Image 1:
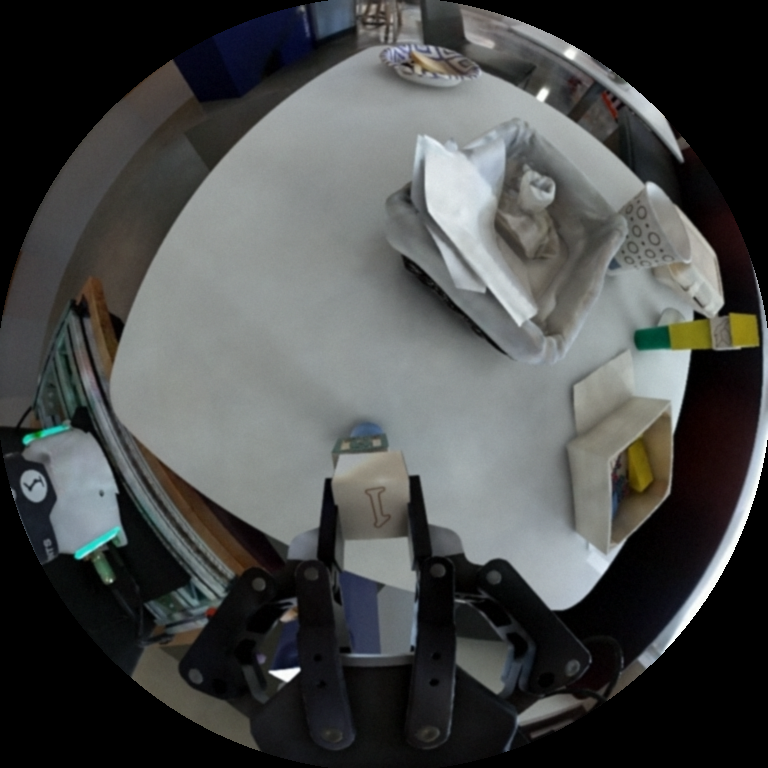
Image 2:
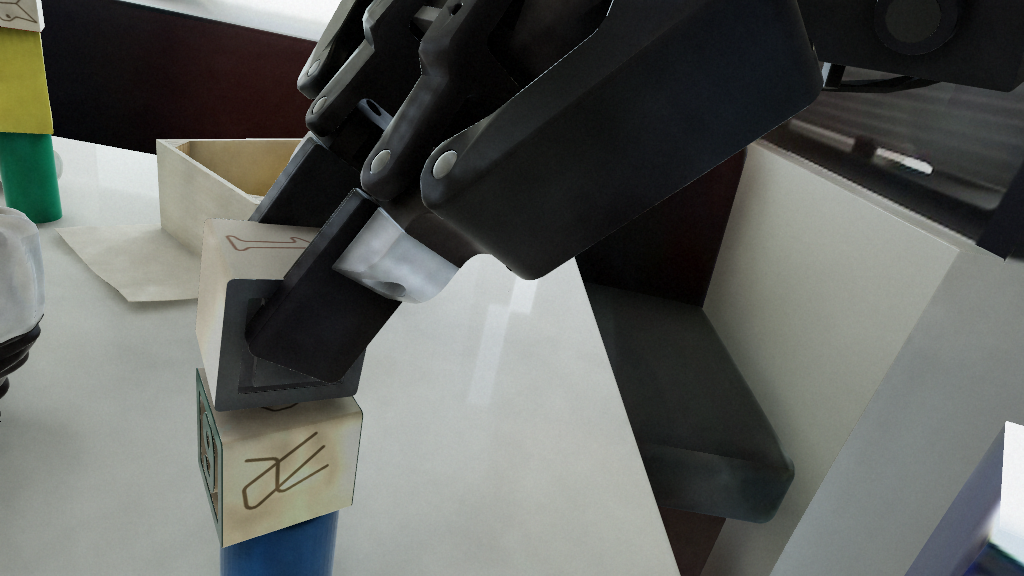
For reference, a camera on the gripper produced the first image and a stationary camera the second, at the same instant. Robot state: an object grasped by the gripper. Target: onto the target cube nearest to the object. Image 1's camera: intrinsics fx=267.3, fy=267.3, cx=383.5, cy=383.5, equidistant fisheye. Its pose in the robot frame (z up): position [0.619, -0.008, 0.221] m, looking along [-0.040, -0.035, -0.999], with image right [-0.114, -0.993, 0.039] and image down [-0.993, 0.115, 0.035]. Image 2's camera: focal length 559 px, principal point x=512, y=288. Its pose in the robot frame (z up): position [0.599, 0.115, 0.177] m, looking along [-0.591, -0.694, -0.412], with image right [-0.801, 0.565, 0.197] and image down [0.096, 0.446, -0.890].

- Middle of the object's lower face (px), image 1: x=373, y=479
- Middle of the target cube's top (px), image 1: x=363, y=477
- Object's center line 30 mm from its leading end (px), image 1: x=371, y=513
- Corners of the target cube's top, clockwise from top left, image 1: x=330, y=452, x=389, y=446, x=395, y=499, x=340, y=505
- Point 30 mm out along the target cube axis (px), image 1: x=361, y=503
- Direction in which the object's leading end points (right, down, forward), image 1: [-0.02, -0.13, 0.99]
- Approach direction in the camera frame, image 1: [-0.04, -0.04, 1.00]
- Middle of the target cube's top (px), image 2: x=279, y=388
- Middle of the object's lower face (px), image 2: x=274, y=364
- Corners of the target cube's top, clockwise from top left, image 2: x=195, y=366, x=322, y=345, x=364, y=411, x=220, y=446
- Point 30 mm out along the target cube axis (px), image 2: x=282, y=274
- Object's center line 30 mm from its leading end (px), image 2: x=292, y=251
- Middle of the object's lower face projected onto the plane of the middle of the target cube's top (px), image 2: x=274, y=377
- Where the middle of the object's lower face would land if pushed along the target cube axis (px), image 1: x=373, y=476
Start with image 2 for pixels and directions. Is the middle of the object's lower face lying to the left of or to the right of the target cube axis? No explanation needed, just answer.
Left
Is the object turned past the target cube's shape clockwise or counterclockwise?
clockwise
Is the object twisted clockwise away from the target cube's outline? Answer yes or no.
Yes
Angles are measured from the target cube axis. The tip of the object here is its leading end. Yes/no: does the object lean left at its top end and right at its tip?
no
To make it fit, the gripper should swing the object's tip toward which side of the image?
Right
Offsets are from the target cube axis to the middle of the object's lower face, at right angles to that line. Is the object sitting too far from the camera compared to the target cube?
Yes
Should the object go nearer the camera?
Yes
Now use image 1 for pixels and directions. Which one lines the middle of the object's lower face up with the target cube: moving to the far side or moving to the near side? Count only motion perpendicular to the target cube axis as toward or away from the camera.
Far side
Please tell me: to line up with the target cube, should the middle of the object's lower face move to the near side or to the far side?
Far side
